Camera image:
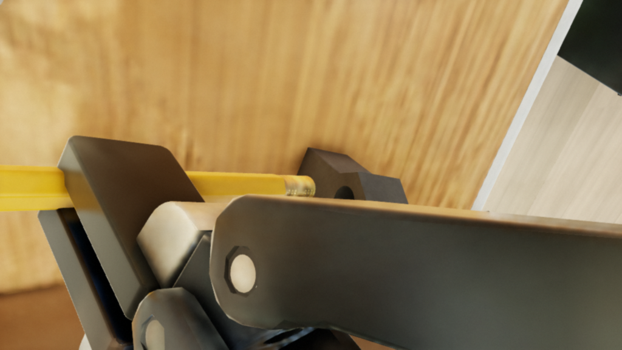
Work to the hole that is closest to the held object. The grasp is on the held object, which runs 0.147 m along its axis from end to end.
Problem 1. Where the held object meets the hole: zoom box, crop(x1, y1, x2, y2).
crop(210, 70, 440, 300)
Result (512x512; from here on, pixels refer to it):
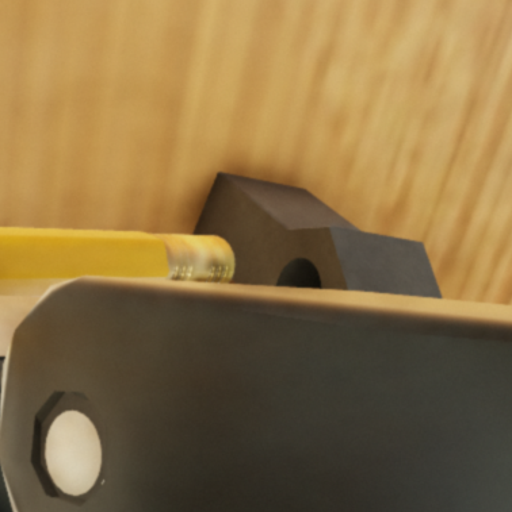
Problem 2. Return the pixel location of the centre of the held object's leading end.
x=213, y=264
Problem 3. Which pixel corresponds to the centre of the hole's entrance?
x=297, y=295
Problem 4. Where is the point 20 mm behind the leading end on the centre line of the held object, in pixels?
x=108, y=264
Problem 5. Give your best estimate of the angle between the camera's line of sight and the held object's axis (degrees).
38
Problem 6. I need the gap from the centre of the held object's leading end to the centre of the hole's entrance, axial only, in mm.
17.0
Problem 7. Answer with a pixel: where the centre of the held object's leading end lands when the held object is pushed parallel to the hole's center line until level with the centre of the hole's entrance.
x=313, y=279
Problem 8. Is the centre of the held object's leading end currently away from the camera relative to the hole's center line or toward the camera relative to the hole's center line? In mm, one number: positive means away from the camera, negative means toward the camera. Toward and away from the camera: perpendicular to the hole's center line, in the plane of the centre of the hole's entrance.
-3.0
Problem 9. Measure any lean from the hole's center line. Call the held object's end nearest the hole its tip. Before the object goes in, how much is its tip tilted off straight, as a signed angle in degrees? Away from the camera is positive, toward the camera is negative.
+18°
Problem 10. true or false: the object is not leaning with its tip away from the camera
false
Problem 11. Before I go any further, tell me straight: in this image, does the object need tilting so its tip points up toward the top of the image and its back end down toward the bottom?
No
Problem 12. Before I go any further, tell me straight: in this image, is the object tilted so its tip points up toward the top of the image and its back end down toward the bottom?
Yes
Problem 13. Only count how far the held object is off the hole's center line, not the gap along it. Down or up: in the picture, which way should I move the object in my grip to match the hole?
down
